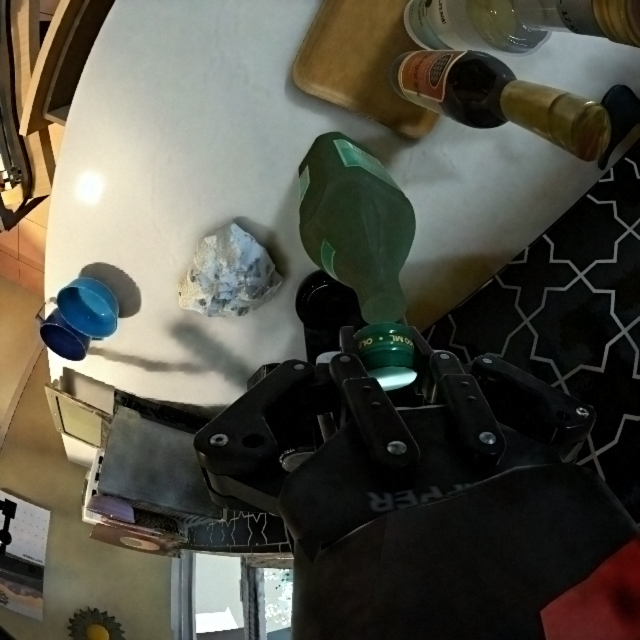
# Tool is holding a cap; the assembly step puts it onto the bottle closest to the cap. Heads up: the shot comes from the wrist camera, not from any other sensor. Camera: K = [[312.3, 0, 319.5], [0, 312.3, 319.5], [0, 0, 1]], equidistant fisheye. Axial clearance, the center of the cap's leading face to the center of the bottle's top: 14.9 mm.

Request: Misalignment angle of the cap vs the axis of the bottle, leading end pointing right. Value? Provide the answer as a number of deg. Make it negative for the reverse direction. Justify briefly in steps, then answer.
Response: Leading end at [381, 338]
20 mm back along its center line: [385, 373]
If it were straight, that would be at [389, 370]
The difference has a component of 4.6 px left
At about 2.1 px/mm, that's 4.6 / 2.1 = 2.2 mm
Its tail end leans asin(2.2 / 20) = 6° that way, so its leading end points right
So: +6

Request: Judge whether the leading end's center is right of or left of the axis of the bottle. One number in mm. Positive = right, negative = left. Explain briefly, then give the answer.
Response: Leading end at [381, 338], bottle at [384, 310]
Gap along the axis ≈ 14.9 mm
Pushed straight on, it lands at [376, 317]
Its miss has a component of 10.0 px left
Scale that way ≈ 1.85 px/mm
Offset = 10.0 / 1.85 = 5.4 mm
So: -5.4

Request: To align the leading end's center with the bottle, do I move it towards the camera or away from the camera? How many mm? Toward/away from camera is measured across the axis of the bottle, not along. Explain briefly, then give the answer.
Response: Leading end at [381, 338], bottle at [384, 310]
Gap along the axis ≈ 14.9 mm
Pushed straight on, it lands at [376, 317]
Its miss has a component of 4.6 px away from the camera
Scale that way ≈ 1.27 px/mm
Offset = 4.6 / 1.27 = 3.6 mm
So: Towards, 3.6 mm

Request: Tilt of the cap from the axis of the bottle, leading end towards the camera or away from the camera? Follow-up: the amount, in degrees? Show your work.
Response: If it were straight, the cap would be seen about 52° from end-on
It's seen about 60° from end-on
Its tail end leans 60 - 52 = 8° away from the camera, so its leading end points towards the camera
So: Towards, 8 degrees
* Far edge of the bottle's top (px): [388, 325]
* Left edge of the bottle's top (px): [361, 316]
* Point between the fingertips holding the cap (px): [376, 342]
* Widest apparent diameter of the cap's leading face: 60 px
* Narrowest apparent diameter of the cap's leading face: 31 px
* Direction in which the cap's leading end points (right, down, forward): [0.00, -0.82, 0.57]
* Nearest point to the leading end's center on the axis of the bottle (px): [390, 330]
